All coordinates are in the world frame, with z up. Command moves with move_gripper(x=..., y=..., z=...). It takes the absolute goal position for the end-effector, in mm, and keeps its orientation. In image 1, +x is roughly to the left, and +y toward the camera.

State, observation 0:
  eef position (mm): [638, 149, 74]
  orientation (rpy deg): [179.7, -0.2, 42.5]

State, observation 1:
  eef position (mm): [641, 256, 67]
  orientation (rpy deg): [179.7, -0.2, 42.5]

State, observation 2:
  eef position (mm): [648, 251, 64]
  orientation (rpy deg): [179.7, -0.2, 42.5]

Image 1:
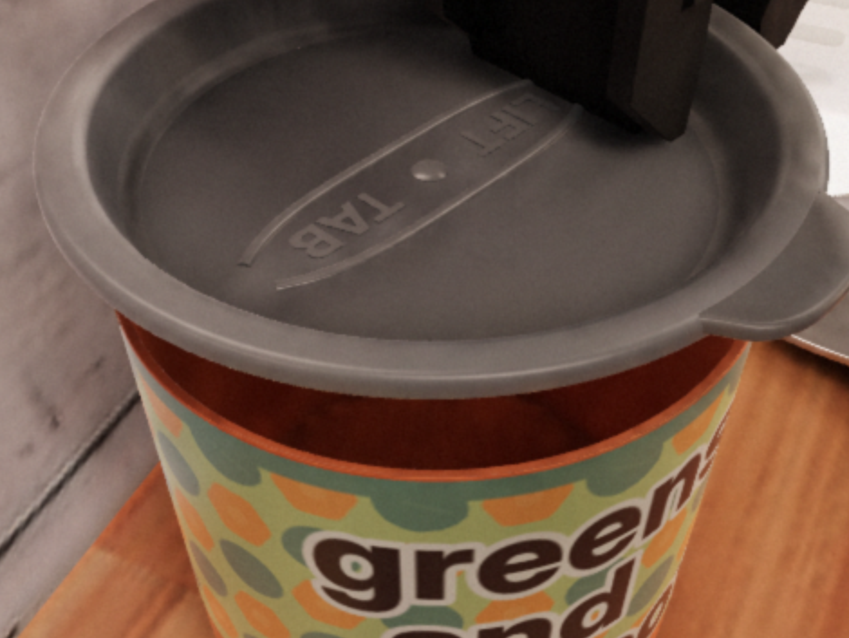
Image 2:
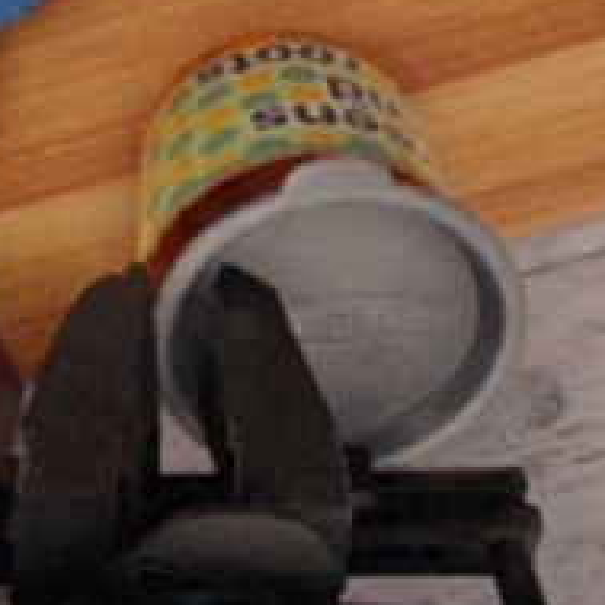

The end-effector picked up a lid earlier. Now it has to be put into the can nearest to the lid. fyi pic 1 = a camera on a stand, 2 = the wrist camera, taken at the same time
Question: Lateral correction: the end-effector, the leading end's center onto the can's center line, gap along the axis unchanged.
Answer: move_gripper(x=647, y=247, z=64)
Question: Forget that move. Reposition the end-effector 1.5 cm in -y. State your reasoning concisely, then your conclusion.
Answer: Now at [648, 251, 64]
Move by [0, -15, 0]
x: 648 + 0 = 648
y: 251 - 15 = 236
z: 64 + 0 = 64
Answer: move_gripper(x=648, y=236, z=64)
